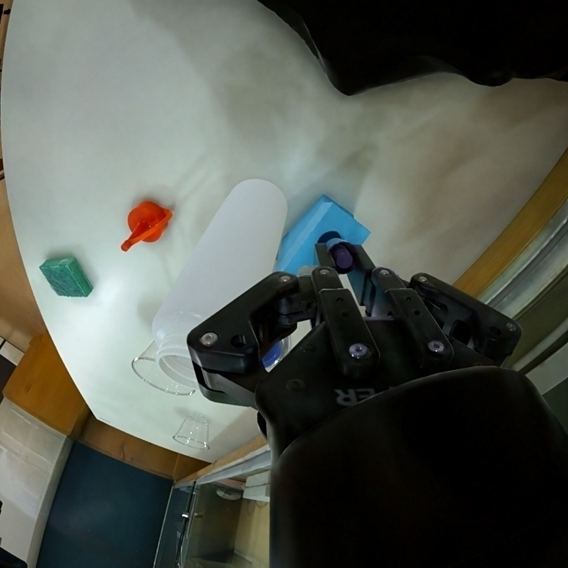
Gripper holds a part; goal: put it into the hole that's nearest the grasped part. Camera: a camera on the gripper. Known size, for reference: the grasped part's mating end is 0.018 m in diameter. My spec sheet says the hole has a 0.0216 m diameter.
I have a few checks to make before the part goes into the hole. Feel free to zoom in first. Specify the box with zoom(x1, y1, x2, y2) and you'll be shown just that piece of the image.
zoom(280, 200, 380, 300)
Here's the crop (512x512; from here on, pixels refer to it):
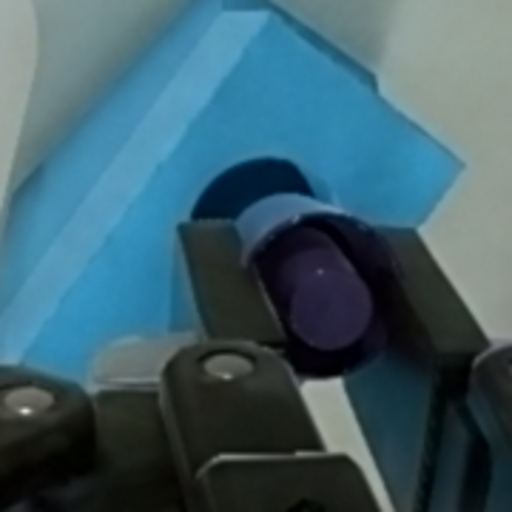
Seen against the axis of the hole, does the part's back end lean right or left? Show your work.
Leading end at (285, 255)
20 mm back along its center line: (316, 291)
If it were straight, that would be at (323, 284)
The difference has a component of 6.3 px left
At about 8.81 px/mm, that's 6.3 / 8.81 = 0.7 mm
Its back end leans asin(0.7 / 20) = 2° that way, so its leading end points right
So: Left
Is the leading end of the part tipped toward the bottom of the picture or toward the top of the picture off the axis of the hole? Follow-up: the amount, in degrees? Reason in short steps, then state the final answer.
Leading end at (285, 255)
20 mm back along its center line: (316, 291)
If it were straight, that would be at (323, 284)
The difference has a component of 7.0 px toward the bottom of the picture
At about 8.96 px/mm, that's 7.0 / 8.96 = 0.8 mm
Its back end leans asin(0.8 / 20) = 2° that way, so its leading end points toward the top of the picture
So: 2° up
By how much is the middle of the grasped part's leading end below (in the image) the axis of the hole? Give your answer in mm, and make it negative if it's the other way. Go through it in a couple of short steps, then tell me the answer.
Leading end at (285, 255), hole at (267, 239)
Gap along the axis ≈ 12.0 mm
Pushed straight in, it lands at (266, 240)
Its miss has a component of 0.9 px toward the bottom of the picture
Scale that way ≈ 7.54 px/mm
Offset = 0.9 / 7.54 = 0.1 mm
So: +0.1
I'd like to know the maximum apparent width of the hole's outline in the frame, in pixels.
164
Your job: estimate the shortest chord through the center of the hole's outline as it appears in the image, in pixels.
158
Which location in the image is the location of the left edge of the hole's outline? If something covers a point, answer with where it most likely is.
(186, 238)
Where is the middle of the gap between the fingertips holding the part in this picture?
(287, 297)
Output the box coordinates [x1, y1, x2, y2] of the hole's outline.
[187, 158, 347, 319]
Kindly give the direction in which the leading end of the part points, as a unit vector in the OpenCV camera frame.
[0.01, -0.32, 0.95]
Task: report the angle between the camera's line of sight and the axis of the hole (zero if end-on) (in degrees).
14
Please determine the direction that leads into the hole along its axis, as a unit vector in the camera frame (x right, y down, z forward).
[-0.03, -0.28, 0.96]
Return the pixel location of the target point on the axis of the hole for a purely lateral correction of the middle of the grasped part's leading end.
(287, 254)
